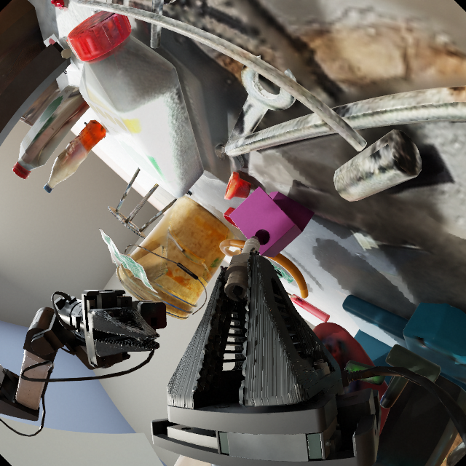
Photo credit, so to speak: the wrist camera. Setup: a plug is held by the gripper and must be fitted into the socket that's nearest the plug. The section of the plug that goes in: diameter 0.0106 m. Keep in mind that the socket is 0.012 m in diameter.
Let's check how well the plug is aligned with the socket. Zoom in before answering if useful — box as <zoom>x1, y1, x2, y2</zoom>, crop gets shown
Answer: <zoom>210, 180, 310, 280</zoom>
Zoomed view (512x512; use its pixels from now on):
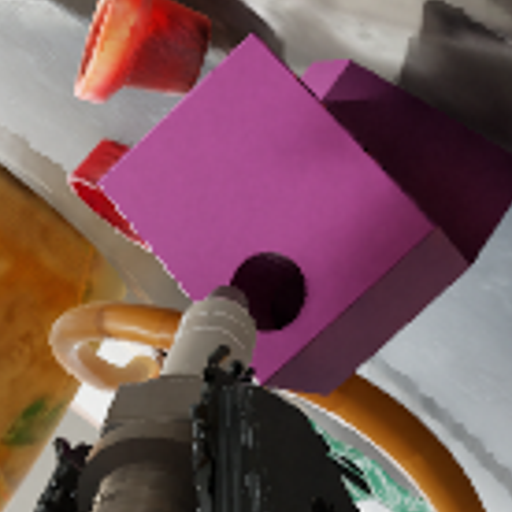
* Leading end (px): [228, 301]
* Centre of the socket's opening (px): [267, 291]
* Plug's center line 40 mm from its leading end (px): [173, 472]
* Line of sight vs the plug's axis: 29 deg
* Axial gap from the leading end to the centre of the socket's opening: 10.7 mm
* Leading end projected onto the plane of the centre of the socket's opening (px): [251, 310]
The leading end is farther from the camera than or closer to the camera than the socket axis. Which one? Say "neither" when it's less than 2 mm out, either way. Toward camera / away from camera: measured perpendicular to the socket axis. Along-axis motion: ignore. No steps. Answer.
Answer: neither
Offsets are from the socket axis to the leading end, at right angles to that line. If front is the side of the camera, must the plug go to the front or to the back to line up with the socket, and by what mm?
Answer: To the front, 1.3 mm.
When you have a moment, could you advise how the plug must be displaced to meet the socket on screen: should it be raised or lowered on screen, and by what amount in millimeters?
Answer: Raised, 3.4 mm
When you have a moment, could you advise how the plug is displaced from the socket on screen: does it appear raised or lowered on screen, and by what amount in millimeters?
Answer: Lowered, 3.4 mm
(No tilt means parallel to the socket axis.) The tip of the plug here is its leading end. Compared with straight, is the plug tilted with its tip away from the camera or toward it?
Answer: It's tilted with its tip away from the camera.
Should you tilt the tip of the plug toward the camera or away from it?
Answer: toward
